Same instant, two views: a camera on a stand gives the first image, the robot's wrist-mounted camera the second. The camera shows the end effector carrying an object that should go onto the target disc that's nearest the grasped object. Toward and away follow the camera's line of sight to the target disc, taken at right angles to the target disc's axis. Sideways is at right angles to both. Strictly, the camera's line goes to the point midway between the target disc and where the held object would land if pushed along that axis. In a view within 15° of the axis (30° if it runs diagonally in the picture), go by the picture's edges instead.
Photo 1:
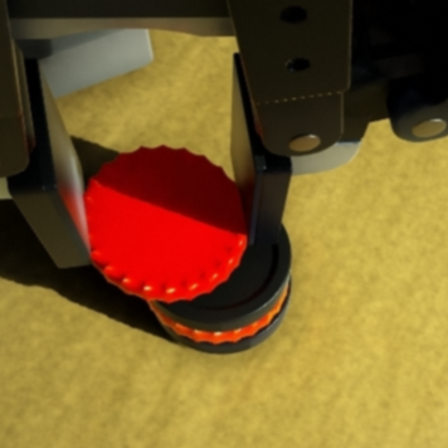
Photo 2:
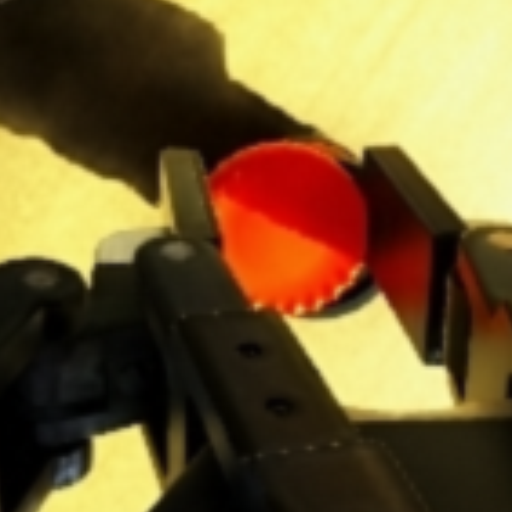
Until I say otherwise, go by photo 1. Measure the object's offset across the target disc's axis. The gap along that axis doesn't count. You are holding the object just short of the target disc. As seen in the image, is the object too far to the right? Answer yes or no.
No
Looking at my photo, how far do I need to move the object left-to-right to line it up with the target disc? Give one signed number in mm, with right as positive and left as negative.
+8.6 mm
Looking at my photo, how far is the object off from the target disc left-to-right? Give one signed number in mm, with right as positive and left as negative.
-8.6 mm
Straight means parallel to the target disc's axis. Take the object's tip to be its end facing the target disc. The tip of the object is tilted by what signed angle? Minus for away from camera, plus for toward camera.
-3°
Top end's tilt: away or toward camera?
toward
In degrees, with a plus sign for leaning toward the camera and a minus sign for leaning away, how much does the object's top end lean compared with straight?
+3°
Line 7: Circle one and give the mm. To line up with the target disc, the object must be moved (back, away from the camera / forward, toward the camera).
Forward, toward the camera, 4.7 mm
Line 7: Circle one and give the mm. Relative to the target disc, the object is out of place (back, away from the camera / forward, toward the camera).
Back, away from the camera, 4.7 mm
